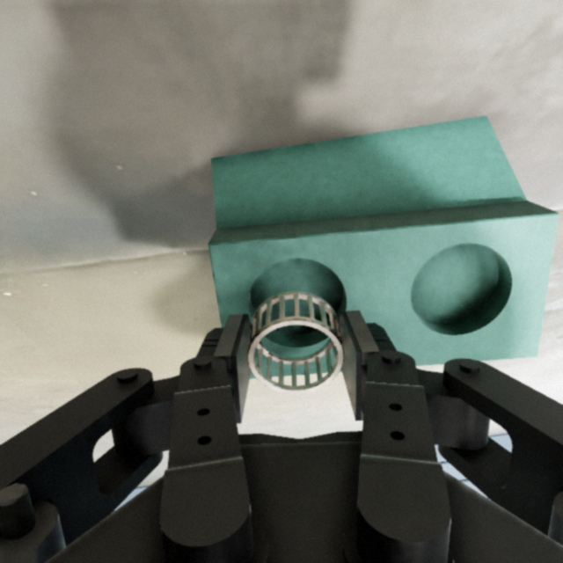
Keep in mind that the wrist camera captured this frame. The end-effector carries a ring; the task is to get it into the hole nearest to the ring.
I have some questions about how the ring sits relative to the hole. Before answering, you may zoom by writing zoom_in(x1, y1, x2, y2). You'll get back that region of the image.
zoom_in(170, 190, 400, 420)
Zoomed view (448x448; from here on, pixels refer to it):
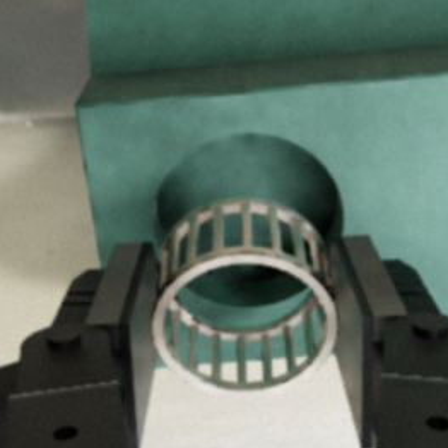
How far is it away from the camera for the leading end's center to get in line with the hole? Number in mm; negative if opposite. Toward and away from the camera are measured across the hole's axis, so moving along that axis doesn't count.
-6.1
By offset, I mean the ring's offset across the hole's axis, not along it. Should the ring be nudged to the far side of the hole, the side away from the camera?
No
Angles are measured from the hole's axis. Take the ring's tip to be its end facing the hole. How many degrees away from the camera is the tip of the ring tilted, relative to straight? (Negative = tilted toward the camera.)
-8.3°
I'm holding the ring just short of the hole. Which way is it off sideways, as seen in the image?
Left.
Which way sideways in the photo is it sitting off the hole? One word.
left
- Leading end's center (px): [242, 268]
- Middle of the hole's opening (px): [248, 223]
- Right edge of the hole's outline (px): [344, 218]
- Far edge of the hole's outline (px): [253, 307]
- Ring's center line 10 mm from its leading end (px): [243, 301]
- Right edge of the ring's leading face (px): [328, 264]
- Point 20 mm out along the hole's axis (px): [251, 271]
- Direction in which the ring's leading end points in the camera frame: [0.00, -0.51, 0.86]
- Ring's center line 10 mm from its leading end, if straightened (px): [243, 294]
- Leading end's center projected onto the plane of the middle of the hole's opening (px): [241, 251]
